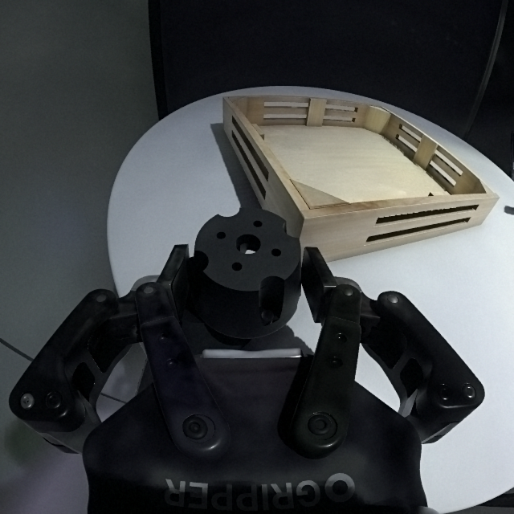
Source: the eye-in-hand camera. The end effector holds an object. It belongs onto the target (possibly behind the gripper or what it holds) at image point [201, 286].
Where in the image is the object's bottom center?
(246, 285)
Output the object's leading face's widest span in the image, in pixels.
110 px
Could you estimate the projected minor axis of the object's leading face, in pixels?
96 px
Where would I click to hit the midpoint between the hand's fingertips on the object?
(246, 255)
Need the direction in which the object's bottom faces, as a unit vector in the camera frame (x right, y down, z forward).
[-0.06, 0.59, 0.81]
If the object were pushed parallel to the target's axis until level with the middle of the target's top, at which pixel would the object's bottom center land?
(246, 288)
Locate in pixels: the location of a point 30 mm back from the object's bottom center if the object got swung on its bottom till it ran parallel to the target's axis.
(247, 250)
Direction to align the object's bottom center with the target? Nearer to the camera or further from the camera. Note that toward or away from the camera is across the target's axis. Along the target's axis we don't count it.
Further
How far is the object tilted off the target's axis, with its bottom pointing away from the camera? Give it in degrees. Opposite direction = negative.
3
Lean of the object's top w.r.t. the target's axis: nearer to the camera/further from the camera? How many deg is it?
Nearer, 3°
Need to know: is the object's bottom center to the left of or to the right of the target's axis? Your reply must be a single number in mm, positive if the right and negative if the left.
25
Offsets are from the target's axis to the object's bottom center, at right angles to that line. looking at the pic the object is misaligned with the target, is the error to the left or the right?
to the right
